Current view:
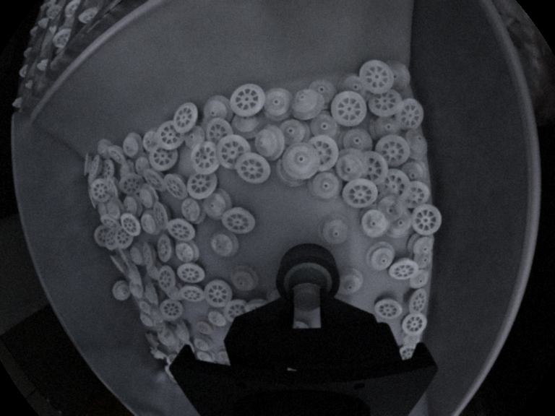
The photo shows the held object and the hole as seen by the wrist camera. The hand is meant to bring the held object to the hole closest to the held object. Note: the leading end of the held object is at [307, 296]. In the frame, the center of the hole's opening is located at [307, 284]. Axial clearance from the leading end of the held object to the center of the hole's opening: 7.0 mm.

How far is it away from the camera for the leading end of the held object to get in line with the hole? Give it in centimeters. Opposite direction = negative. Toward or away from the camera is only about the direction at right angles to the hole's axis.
-0.69
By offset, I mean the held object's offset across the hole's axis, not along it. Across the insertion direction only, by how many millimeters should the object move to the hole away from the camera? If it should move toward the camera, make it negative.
-6.9 mm
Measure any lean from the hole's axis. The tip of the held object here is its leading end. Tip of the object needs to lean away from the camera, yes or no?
Yes
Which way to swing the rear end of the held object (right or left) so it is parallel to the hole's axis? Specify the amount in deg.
0°
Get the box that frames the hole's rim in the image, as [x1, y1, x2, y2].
[288, 267, 327, 299]
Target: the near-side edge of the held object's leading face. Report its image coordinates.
[307, 282]
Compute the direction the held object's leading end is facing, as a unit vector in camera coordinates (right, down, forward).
[0.12, -0.32, 0.94]
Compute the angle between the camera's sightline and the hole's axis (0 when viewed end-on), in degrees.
31°
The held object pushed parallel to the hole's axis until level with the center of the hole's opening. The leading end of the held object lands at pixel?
[307, 291]
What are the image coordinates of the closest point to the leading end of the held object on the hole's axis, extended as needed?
[307, 288]
